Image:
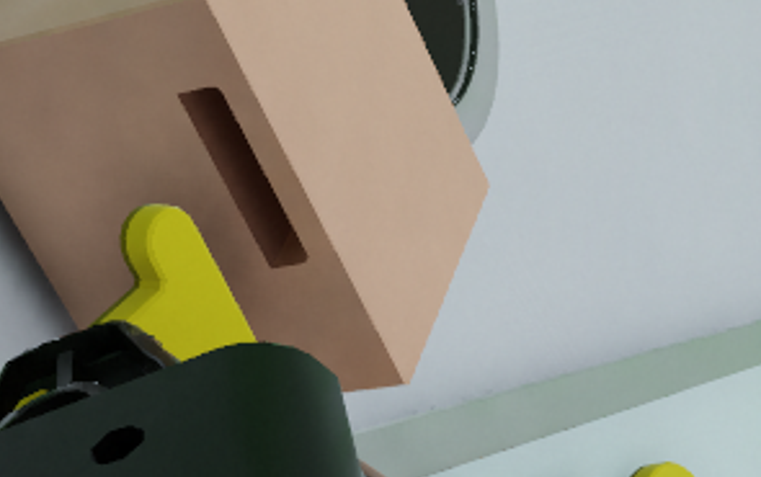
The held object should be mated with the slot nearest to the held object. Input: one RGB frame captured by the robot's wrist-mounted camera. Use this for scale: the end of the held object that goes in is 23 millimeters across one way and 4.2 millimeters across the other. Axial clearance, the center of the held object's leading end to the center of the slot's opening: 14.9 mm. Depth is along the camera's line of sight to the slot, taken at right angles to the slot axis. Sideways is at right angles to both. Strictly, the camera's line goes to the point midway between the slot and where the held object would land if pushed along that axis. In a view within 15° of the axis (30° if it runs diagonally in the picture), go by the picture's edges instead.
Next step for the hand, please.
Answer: Tilt the held object's back end 16° right and 13° closer to the camera, pivoting on its leading end. Move the held object 2.8 mm left and 0.8 mm closer to the camera. Then guide it straight in.

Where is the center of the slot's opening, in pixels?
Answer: (245, 179)

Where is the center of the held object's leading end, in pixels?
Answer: (218, 282)

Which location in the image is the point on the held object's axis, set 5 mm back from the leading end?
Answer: (187, 311)

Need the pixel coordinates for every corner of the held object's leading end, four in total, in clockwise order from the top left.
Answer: (162, 196), (188, 198), (273, 366), (246, 362)

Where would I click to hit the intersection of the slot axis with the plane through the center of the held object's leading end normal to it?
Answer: (197, 264)

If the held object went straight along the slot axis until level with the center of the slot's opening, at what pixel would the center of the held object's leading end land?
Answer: (265, 196)
